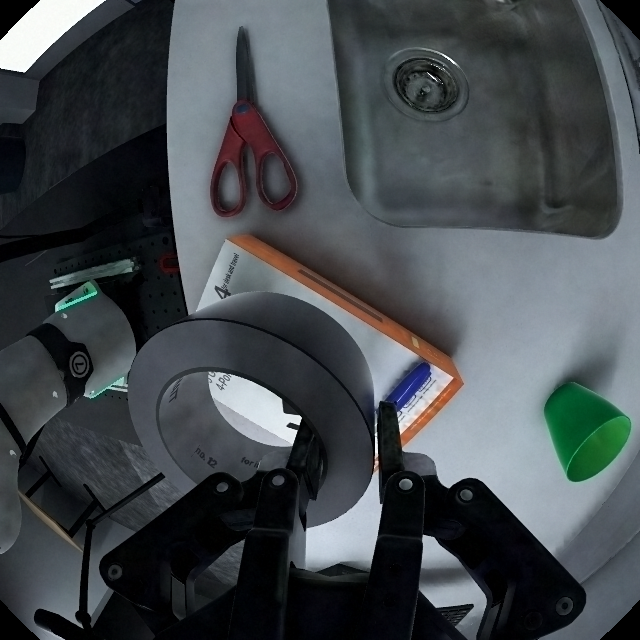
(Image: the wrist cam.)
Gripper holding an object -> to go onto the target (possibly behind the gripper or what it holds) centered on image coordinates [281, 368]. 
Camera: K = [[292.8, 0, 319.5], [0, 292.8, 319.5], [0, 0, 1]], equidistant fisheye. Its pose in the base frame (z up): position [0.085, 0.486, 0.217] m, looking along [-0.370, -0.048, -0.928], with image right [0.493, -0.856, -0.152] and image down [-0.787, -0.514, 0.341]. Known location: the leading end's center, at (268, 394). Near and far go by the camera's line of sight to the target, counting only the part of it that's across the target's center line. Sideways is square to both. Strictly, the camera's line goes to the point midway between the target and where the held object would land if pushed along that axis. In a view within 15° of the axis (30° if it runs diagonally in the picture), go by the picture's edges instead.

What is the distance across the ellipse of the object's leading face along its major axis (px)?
203

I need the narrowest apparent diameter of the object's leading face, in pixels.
167

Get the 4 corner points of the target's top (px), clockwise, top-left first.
(225, 237), (422, 356), (327, 462), (174, 372)

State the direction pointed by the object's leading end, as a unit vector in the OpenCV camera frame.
[0.15, -0.28, 0.95]

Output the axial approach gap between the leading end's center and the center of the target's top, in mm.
47.4

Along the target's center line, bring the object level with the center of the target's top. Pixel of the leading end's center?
(288, 356)

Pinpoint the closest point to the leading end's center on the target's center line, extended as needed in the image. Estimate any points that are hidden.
(260, 407)

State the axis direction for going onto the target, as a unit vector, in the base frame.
[0.00, 0.00, -1.00]

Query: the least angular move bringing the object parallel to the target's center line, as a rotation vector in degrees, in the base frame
[2, -3, 0]

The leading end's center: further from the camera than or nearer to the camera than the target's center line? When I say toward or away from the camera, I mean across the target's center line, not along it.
Nearer

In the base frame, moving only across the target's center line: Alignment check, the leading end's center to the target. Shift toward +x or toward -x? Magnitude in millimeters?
12.0 mm -x

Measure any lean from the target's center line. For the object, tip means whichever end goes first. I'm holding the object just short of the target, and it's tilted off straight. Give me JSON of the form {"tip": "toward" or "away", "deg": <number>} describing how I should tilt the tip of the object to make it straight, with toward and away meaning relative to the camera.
{"tip": "toward", "deg": 3}

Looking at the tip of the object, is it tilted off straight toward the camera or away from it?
Away

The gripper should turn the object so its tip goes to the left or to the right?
So the tip goes to the left.

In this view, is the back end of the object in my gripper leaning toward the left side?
Yes
